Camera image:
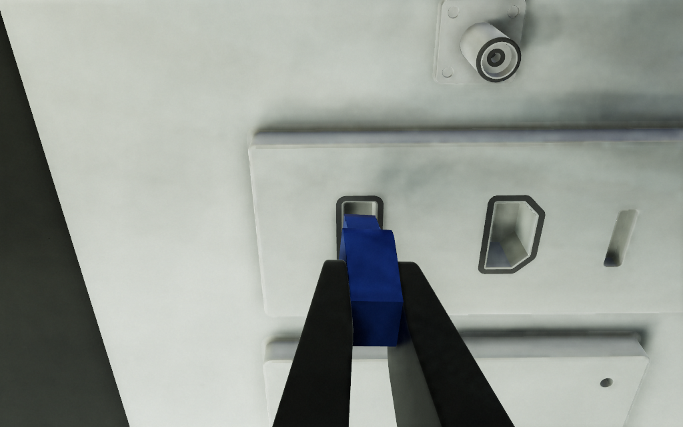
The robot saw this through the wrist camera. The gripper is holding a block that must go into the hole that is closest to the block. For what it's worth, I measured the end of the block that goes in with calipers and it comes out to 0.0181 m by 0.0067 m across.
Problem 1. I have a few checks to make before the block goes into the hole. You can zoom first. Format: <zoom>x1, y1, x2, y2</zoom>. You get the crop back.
<zoom>160, 117, 470, 427</zoom>
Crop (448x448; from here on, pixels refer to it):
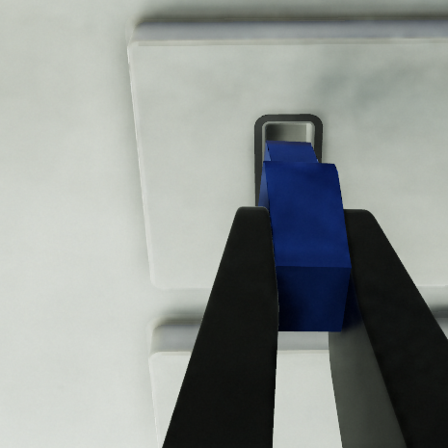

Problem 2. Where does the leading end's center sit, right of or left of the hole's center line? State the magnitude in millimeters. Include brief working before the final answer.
Leading end at [281, 195], hole at [287, 174]
Gap along the axis ≈ 13.3 mm
Pushed straight in, it lands at [279, 150]
Its miss has a component of 7.0 px left
Scale that way ≈ 5.99 px/mm
Offset = 7.0 / 5.99 = 1.2 mm
=> left, 1.2 mm

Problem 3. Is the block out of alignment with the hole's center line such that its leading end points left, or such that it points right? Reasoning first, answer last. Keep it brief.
Leading end at [281, 195]
20 mm back along its center line: [302, 272]
If it were straight, that would be at [286, 284]
The difference has a component of 16.0 px right
At about 7.88 px/mm, that's 16.0 / 7.88 = 2.0 mm
Its back end leans asin(2.0 / 20) = 6° that way, so its leading end points left
=> left

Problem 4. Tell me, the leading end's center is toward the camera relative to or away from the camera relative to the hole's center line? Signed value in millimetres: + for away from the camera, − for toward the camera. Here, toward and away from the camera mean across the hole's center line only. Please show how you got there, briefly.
Leading end at [281, 195], hole at [287, 174]
Gap along the axis ≈ 13.3 mm
Pushed straight in, it lands at [279, 150]
Its miss has a component of 25.1 px toward the camera
Scale that way ≈ 5.09 px/mm
Offset = 25.1 / 5.09 = 4.9 mm
=> -4.9

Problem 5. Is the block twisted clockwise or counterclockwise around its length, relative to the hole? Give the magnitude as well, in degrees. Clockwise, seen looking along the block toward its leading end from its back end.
clockwise, 6°

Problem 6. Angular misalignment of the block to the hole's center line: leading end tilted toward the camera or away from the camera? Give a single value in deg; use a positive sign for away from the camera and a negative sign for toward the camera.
5

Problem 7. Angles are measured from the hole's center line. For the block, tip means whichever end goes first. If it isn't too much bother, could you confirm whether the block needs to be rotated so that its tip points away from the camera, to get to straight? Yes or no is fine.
No

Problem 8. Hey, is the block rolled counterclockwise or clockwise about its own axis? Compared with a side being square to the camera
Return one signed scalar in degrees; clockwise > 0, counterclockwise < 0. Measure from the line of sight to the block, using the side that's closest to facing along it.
19

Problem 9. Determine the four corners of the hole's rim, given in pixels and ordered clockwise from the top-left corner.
[265, 124], [311, 123], [308, 221], [265, 221]

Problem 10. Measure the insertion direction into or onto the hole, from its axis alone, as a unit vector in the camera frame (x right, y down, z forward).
[-0.01, -0.50, 0.87]

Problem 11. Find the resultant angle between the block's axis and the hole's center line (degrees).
7°
